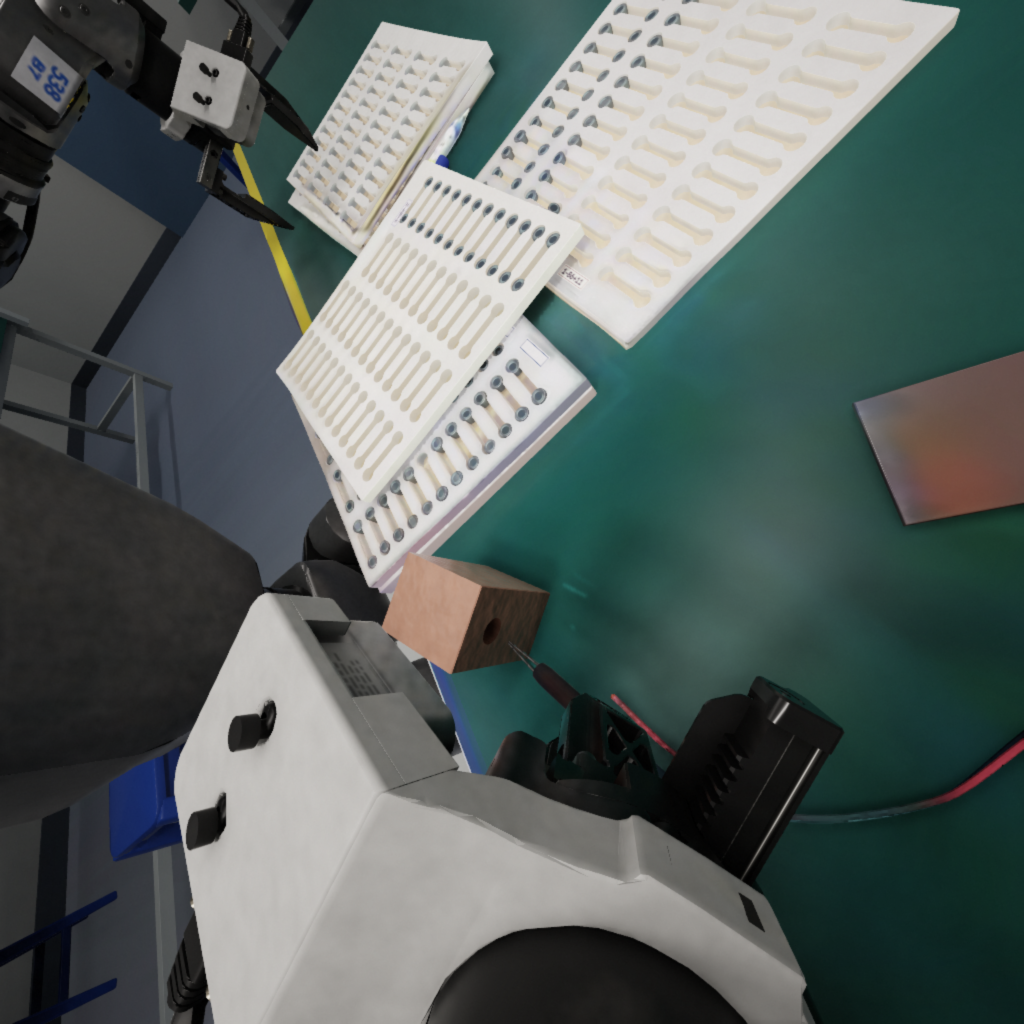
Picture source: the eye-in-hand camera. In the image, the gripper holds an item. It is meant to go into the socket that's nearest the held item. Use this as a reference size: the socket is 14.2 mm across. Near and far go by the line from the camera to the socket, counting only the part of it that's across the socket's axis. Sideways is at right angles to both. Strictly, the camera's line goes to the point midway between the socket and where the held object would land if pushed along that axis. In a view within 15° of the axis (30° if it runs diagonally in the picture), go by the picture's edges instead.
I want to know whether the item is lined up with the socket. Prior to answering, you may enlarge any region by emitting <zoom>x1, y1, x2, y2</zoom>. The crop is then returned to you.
<zoom>470, 590, 590, 710</zoom>
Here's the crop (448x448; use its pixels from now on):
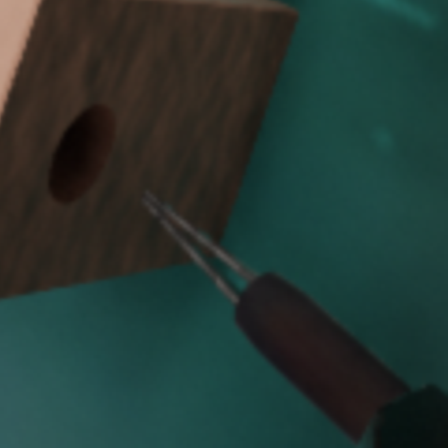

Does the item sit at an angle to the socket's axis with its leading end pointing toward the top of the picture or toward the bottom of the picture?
Up

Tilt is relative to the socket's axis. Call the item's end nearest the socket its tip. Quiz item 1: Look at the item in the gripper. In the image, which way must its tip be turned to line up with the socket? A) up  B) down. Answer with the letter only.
B

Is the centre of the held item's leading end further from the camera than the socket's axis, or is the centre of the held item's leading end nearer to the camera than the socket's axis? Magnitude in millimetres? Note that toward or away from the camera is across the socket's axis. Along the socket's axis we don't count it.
Further, 1.9 mm

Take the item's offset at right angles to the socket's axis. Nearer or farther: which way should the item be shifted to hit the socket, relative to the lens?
Nearer

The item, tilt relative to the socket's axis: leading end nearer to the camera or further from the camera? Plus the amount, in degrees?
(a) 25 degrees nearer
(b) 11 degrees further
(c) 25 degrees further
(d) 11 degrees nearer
b

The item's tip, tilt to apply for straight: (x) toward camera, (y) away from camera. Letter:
x
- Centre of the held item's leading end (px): (145, 195)
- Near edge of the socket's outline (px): (59, 141)
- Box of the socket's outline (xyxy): [48, 103, 115, 204]
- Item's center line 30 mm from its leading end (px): (297, 336)
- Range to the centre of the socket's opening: 21.7 cm
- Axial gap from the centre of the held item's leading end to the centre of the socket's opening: 10.2 mm
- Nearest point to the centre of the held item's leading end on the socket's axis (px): (142, 185)
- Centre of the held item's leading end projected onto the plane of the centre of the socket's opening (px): (85, 163)
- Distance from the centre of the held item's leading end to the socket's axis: 2.0 mm
